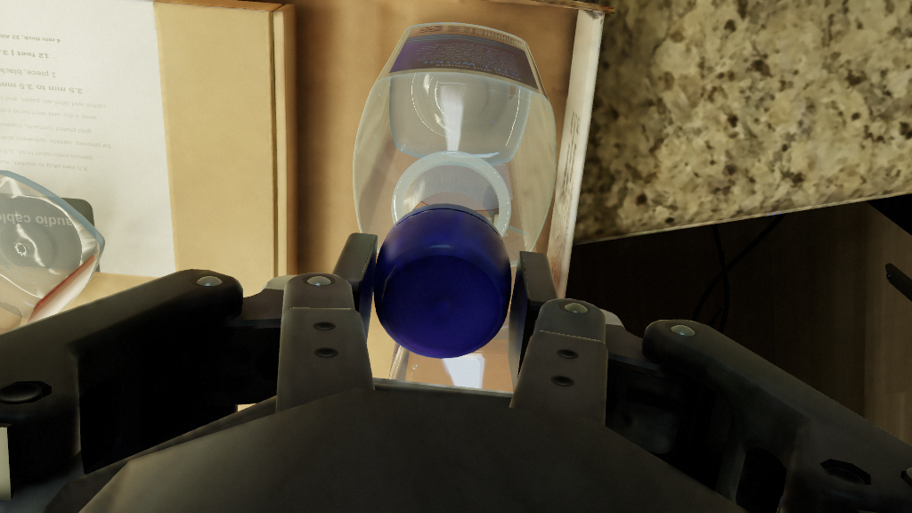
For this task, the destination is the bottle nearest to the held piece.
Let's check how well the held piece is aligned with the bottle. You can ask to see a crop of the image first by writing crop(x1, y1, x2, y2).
crop(330, 160, 560, 390)
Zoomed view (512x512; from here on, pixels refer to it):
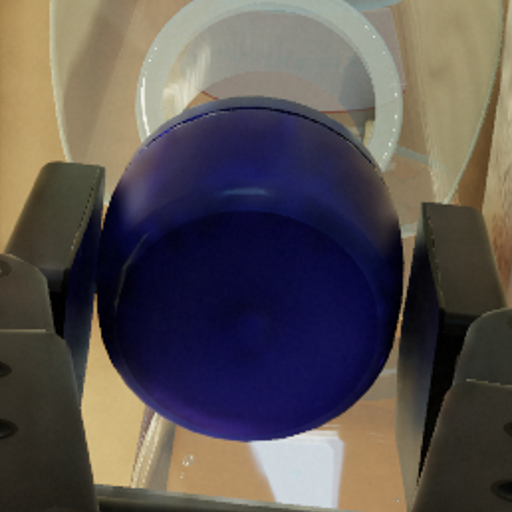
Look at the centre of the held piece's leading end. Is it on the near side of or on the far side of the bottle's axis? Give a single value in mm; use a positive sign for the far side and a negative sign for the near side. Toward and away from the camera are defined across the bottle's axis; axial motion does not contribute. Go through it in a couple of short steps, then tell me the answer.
Leading end at x=253, y=220, bottle at x=265, y=165
Gap along the axis ≈ 14.6 mm
Pushed straight on, it lands at x=258, y=169
Its miss has a component of 4.5 px to the far side
Scale that way ≈ 8.07 px/mm
Offset = 4.5 / 8.07 = 0.6 mm
Answer: 0.6
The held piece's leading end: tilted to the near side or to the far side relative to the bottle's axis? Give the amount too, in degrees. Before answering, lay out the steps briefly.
Leading end at x=253, y=220
20 mm back along its center line: x=247, y=315
If it were straight, that would be at x=246, y=302
The difference has a component of 13.1 px to the far side
At about 9.21 px/mm, that's 13.1 / 9.21 = 1.4 mm
Its rear end leans asin(1.4 / 20) = 4° that way, so its leading end points to the near side
Answer: near side, 4°
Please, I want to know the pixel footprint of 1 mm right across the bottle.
8.7
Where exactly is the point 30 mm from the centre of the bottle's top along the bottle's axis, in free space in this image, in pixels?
x=256, y=277
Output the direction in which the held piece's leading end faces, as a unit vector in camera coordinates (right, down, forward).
[0.02, -0.46, 0.89]
